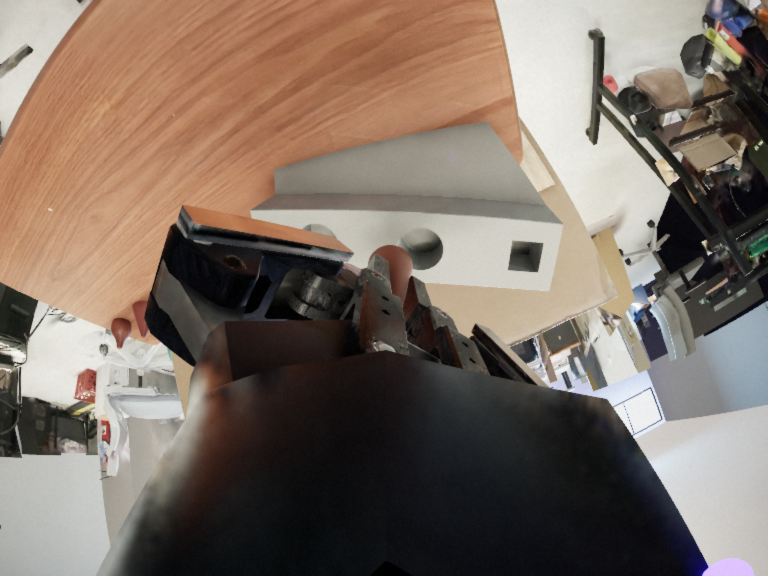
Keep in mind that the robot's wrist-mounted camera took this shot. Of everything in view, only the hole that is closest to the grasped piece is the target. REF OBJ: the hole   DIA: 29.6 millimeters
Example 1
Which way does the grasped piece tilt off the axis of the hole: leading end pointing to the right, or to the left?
Left
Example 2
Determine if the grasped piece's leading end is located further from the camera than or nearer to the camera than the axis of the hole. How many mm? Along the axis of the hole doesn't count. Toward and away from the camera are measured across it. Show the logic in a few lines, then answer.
Leading end at [390, 266], hole at [420, 249]
Gap along the axis ≈ 33.9 mm
Pushed straight in, it lands at [397, 243]
Its miss has a component of 0.4 px nearer to the camera
Scale that way ≈ 1.44 px/mm
Offset = 0.4 / 1.44 = 0.3 mm
=> 0.3 mm nearer
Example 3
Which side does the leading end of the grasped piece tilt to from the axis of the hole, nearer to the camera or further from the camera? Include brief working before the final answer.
If it were straight, the grasped piece would be seen about 28° from end-on
It's seen about 15° from end-on
Its back end leans 28 - 15 = 13° nearer to the camera, so its leading end points further from the camera
=> Further
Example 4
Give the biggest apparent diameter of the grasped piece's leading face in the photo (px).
45
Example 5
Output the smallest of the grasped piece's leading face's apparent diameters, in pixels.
43
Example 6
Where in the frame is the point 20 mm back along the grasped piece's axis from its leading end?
[390, 277]
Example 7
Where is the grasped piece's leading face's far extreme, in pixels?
[385, 288]
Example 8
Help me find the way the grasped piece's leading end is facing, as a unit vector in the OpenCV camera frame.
[0.00, -0.32, 0.95]
